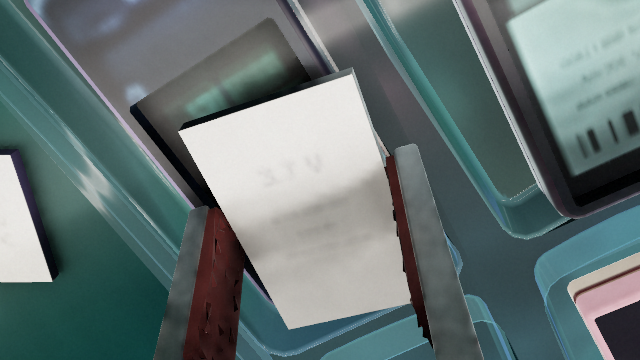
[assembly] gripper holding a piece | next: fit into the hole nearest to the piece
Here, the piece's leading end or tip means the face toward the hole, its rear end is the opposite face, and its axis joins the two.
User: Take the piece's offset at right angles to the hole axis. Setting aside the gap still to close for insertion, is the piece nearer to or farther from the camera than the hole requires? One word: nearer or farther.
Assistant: farther

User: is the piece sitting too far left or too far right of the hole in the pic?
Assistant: too far right

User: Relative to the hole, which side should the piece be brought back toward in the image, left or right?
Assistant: Left

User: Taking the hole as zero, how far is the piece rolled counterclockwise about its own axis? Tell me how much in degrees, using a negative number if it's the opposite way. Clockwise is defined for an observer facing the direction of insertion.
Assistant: -11.5

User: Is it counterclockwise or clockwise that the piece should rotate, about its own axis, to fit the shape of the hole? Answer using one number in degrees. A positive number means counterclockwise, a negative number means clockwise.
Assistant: 11.5

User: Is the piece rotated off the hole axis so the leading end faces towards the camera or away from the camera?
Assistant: towards

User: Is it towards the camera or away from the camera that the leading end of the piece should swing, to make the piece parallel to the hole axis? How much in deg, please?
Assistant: away, 5.1°

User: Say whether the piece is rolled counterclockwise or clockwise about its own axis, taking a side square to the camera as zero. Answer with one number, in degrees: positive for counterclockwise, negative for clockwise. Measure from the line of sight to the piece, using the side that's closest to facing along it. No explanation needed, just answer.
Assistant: 25.7

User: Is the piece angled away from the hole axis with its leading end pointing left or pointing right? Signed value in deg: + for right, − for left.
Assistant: 0.1

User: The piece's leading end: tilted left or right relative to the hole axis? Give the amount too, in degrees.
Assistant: right, 0.1°
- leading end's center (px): (316, 212)
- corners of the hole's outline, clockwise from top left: (125, 108), (271, 12), (411, 237), (279, 299)
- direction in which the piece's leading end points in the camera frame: [0.06, -0.52, 0.85]
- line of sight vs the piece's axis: 35.4°
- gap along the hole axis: 6.4 mm
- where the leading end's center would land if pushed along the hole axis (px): (317, 200)
